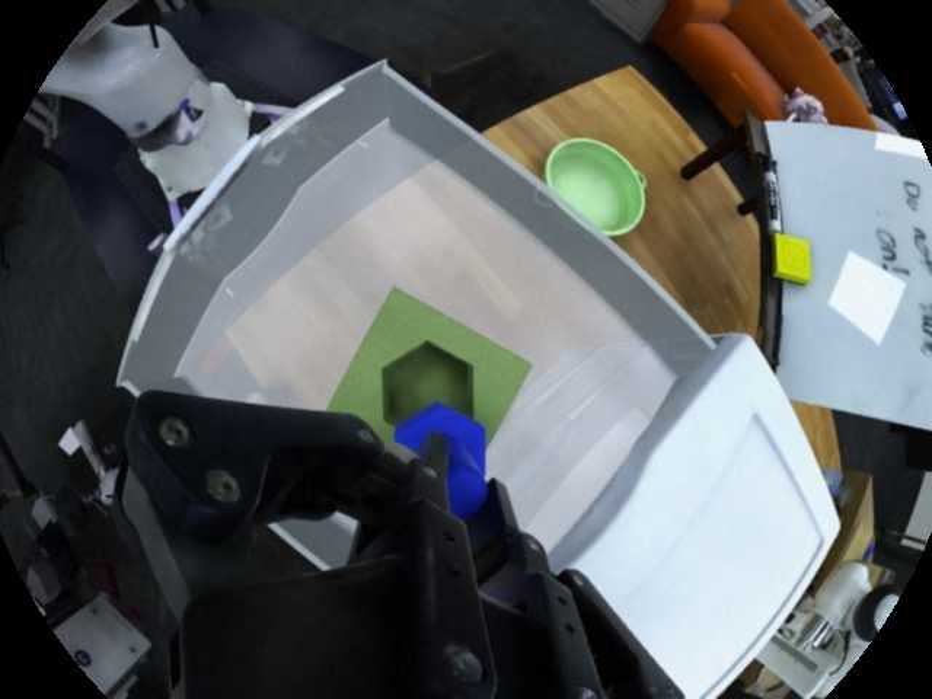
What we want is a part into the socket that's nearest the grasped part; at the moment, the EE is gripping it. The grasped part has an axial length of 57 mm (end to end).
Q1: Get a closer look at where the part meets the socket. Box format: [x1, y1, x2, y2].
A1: [230, 280, 580, 630]
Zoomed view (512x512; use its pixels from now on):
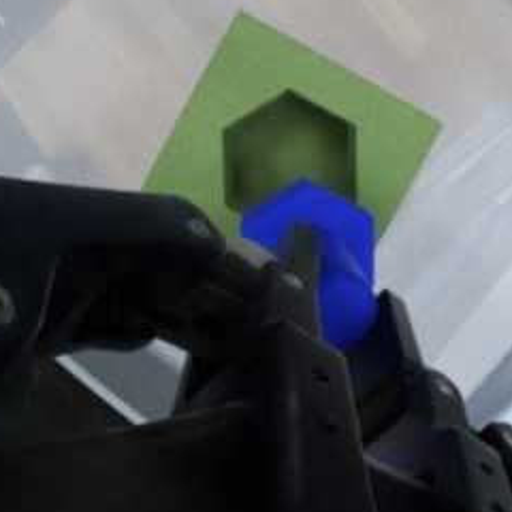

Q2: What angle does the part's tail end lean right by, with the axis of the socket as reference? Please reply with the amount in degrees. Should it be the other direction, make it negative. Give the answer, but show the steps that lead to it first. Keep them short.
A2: Leading end at (304, 246)
50 mm back along its center line: (330, 305)
If it were straight, that would be at (310, 295)
The difference has a component of 19.4 px right
At about 3.96 px/mm, that's 19.4 / 3.96 = 4.9 mm
Its tail end leans asin(4.9 / 50) = 6° that way, so its leading end points left
Final answer: 6

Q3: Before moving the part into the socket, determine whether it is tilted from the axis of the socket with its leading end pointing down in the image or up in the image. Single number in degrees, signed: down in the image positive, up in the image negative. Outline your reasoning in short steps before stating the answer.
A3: Leading end at (304, 246)
50 mm back along its center line: (330, 305)
If it were straight, that would be at (310, 295)
The difference has a component of 10.3 px down in the image
At about 3.59 px/mm, that's 10.3 / 3.59 = 2.9 mm
Its tail end leans asin(2.9 / 50) = 3° that way, so its leading end points up in the image
Final answer: -3

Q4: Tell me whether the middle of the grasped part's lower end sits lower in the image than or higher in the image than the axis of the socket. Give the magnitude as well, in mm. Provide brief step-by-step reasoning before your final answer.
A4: Leading end at (304, 246), socket at (289, 166)
Gap along the axis ≈ 4.5 mm
Pushed straight in, it lands at (304, 243)
Its miss has a component of 77.2 px down in the image
Scale that way ≈ 2.77 px/mm
Offset = 77.2 / 2.77 = 27.9 mm
Final answer: 27.9 mm lower
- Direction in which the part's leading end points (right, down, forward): [-0.20, -0.03, 0.98]
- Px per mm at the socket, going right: 2.9
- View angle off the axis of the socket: 6 deg
